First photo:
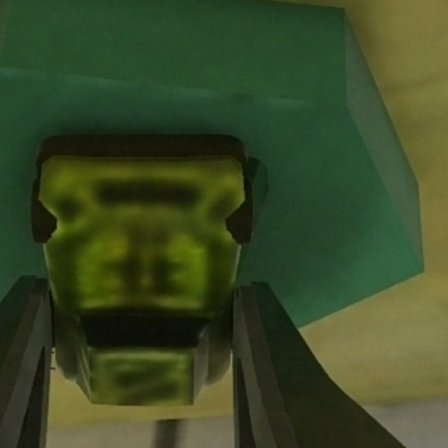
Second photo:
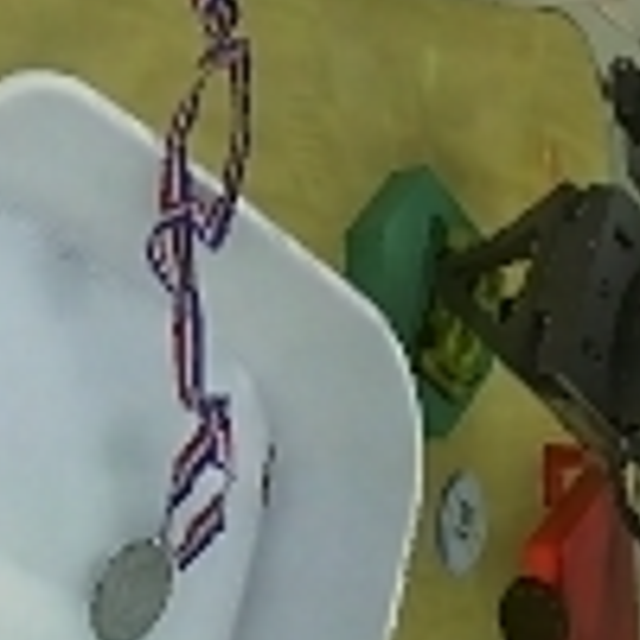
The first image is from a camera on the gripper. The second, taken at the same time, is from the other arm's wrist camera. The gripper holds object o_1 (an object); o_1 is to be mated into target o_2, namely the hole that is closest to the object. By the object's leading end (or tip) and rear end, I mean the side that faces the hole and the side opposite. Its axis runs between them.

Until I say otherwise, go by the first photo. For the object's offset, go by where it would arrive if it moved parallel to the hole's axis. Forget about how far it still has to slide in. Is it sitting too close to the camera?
Yes
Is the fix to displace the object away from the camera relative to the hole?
Yes
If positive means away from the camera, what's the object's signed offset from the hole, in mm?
-6.3 mm
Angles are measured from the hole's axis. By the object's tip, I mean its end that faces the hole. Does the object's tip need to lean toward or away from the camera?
It needs to lean toward the camera.
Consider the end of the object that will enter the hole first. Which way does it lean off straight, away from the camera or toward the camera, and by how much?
Away from the camera, 8°
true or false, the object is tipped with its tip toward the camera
false
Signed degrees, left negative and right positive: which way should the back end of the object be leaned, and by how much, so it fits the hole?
-4°
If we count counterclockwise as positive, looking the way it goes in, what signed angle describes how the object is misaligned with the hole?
6°
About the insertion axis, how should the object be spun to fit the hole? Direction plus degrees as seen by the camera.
CW 6°
